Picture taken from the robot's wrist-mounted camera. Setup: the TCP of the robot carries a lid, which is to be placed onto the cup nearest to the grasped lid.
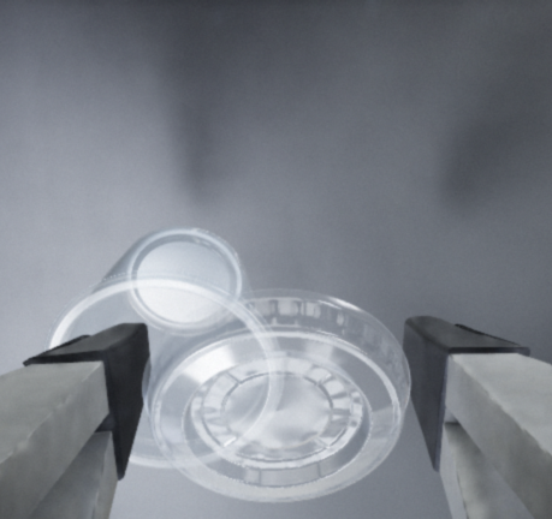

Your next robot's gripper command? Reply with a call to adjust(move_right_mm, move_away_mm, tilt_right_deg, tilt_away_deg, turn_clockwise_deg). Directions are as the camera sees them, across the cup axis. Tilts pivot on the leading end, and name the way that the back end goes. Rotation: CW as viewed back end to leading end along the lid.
adjust(-20.3, 2.9, -3, -8, 0)

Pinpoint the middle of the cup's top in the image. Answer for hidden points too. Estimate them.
(163, 378)

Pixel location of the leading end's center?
(277, 392)

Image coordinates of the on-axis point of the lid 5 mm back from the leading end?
(277, 413)

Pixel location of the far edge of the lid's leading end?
(261, 479)

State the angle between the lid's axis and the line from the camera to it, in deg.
46°

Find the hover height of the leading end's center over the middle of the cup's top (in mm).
4.4 mm

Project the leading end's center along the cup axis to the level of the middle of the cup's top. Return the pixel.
(277, 377)

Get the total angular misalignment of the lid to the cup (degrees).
9°
